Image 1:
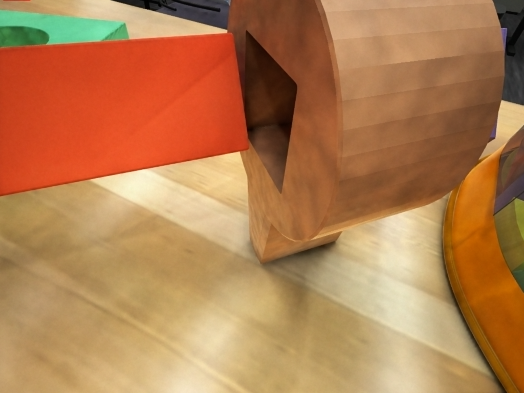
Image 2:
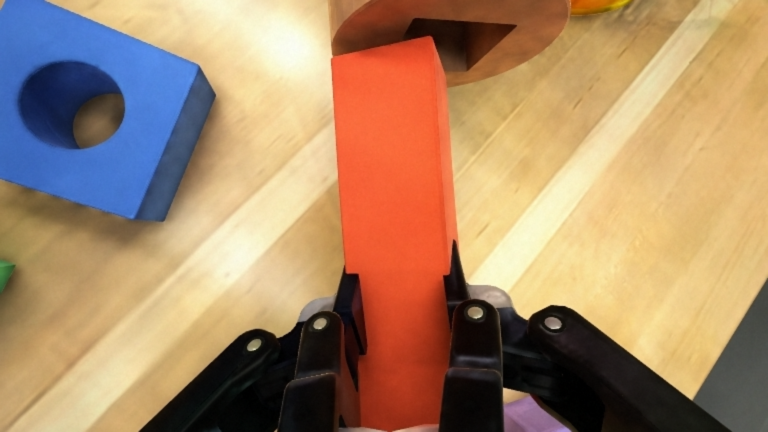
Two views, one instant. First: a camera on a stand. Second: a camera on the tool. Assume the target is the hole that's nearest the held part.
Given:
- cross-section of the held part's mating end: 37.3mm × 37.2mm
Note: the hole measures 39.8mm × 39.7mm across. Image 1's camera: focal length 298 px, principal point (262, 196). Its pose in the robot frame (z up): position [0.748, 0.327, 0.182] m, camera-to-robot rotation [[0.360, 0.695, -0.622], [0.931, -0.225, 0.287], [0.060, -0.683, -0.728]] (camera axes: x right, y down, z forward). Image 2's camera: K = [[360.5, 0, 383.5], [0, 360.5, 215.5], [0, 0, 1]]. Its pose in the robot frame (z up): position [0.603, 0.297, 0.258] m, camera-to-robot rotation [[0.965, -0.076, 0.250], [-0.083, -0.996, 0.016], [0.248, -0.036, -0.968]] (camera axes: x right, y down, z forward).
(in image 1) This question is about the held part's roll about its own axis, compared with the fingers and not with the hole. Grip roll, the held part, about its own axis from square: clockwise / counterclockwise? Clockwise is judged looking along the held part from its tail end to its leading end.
Counterclockwise
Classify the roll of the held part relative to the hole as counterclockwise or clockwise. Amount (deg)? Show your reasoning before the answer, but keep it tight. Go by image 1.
Across its leading end, its midline runs from (221, 44) to (236, 145)
Matched to the hole, that would run from (228, 46) to (230, 137)
So it's rolled about 31° counterclockwise
Final answer: Counterclockwise, 31°
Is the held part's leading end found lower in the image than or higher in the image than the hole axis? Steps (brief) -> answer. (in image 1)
Leading end at (229, 97), hole at (263, 114)
Gap along the axis ≈ 5.8 mm
Pushed straight in, it lands at (243, 95)
Its miss has a component of 21.2 px toward the top of the picture
Scale that way ≈ 2.89 px/mm
Offset = 21.2 / 2.89 = 7.3 mm
Final answer: Higher
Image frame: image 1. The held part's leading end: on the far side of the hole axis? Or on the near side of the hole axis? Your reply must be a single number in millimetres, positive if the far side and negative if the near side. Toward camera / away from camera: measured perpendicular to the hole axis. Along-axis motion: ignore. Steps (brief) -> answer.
Image 1: leading end at (229, 97), hole at (263, 114)
Image 2: leading end at (392, 66), hole at (444, 49)
Let g be the gap along the axis, d the offset away from image 1's camera, and s the offset downward in image 1
s ≈ -7.3 mm
In image 1 it looks 12.1 mm out along the axis: 0.94 g + 0.34 d + 0.01 s = 12.1
In image 2 it looks -20.4 mm across the axis (right is positive): -1.0 d + 0.09 s = -20.4
Solving: g = 5.8 mm, d = 19.7 mm
Final answer: 19.7
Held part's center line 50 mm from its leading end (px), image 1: (86, 115)
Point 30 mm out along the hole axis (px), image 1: (173, 128)
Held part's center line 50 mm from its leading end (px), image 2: (402, 194)
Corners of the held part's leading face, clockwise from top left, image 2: (329, 56), (432, 33), (445, 75), (364, 90)
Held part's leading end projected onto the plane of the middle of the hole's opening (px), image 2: (391, 52)
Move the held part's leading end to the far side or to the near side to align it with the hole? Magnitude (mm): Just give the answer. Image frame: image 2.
Far side, 4.1 mm
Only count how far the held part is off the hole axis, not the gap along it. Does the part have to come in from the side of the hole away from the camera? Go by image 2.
No
